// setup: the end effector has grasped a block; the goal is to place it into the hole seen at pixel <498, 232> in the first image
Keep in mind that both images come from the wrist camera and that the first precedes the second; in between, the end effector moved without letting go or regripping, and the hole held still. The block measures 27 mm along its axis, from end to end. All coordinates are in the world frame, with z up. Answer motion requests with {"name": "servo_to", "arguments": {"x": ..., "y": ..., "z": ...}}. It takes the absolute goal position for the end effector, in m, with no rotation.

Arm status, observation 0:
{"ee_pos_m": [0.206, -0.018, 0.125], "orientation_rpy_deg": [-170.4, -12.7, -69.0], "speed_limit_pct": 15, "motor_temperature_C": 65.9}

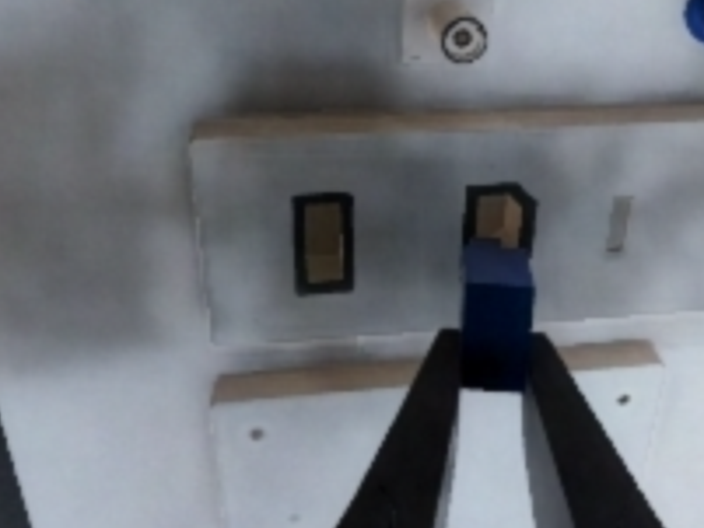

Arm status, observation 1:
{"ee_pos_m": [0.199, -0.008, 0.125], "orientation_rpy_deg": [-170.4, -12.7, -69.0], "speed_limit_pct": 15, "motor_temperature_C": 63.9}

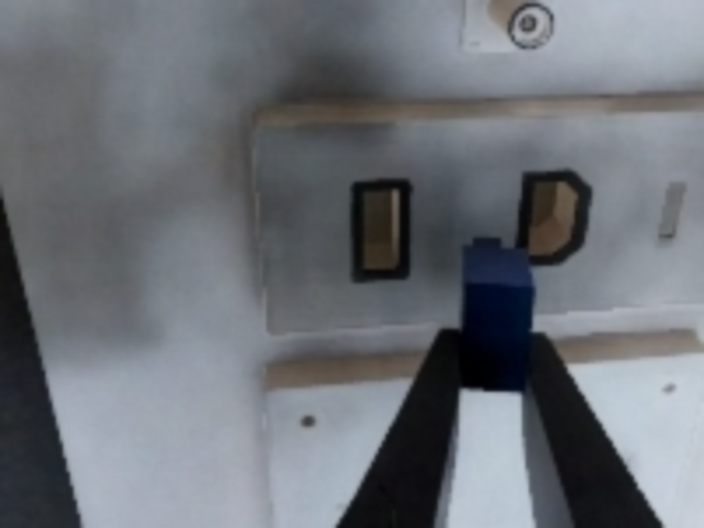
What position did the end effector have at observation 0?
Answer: [0.206, -0.018, 0.125]
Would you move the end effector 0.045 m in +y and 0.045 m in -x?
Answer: {"name": "servo_to", "arguments": {"x": 0.154, "y": 0.037, "z": 0.125}}
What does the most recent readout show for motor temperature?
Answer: 63.9 C
